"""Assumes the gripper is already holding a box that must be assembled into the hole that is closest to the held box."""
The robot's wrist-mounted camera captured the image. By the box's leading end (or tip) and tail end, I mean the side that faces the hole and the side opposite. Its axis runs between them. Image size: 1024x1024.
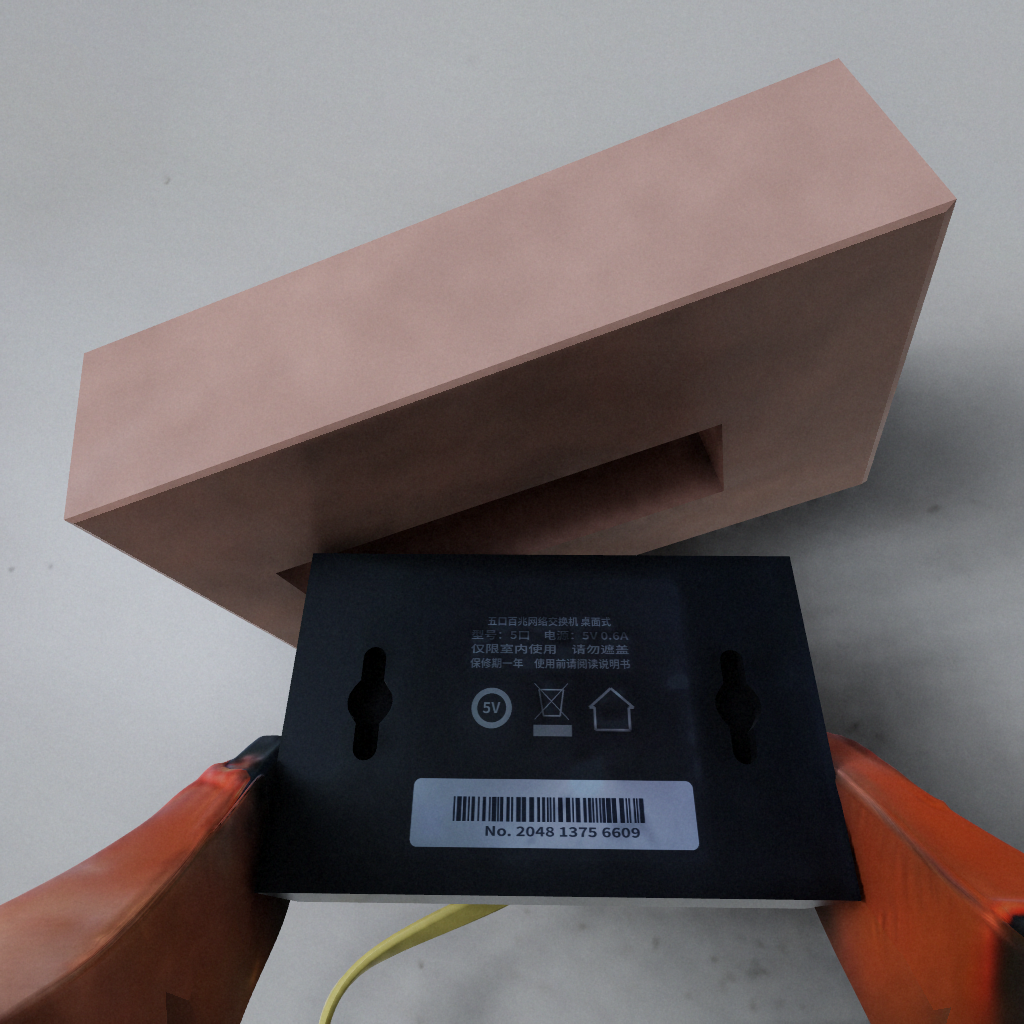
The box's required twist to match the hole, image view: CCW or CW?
CCW
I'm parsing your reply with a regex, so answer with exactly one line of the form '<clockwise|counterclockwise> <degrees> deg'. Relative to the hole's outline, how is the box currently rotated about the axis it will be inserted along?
clockwise 15 deg
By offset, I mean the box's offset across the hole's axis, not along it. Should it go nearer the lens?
Yes
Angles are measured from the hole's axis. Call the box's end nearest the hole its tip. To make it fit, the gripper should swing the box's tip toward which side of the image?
Left
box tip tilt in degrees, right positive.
13
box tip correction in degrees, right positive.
-13
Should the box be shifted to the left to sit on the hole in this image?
Yes
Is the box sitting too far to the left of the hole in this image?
No
